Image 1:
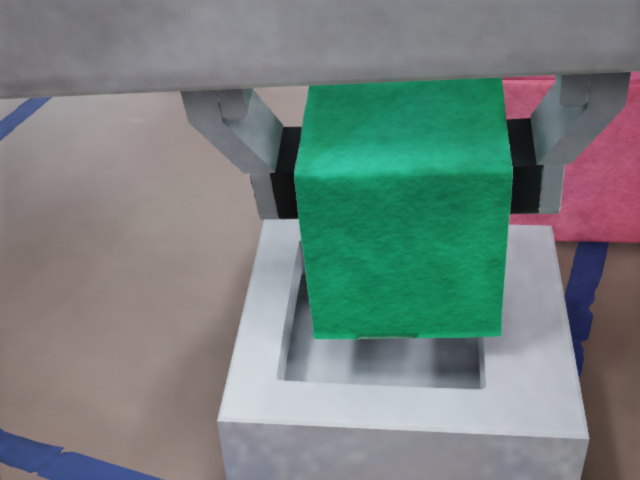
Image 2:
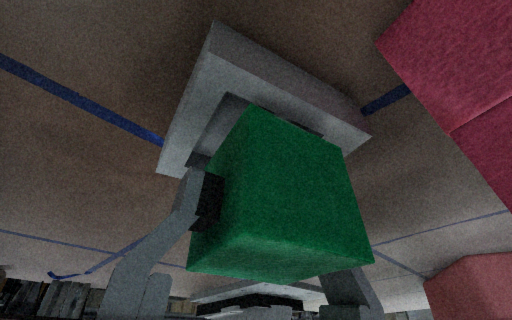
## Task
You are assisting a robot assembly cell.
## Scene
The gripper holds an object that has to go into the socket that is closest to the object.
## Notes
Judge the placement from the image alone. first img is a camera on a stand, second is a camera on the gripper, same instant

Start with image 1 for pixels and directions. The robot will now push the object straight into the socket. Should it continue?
No. Tilt the object's rear end 4° to the right, pivoting on its leading end. Move the object 6 mm to the left and 7 mm nearer to the camera. Then slide it straight in.
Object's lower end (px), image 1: (406, 268)
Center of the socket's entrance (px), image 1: (384, 307)
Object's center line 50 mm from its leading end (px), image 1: (395, 107)
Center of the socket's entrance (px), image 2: (249, 152)
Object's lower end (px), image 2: (266, 160)
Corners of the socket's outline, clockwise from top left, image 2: (226, 90), (324, 135), (263, 189), (182, 166)
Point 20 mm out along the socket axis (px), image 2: (249, 184)
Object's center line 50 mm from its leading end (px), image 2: (264, 270)
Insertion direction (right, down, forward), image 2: [-0.03, -0.78, 0.62]
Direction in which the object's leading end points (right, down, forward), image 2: [0.05, -0.77, 0.63]
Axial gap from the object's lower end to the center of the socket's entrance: 8 mm
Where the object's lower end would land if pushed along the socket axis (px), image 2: (265, 147)
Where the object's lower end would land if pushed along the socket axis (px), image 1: (406, 291)
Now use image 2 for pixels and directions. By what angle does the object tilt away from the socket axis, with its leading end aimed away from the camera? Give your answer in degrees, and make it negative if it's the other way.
1
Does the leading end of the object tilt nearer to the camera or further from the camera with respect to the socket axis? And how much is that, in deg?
Further, 1°
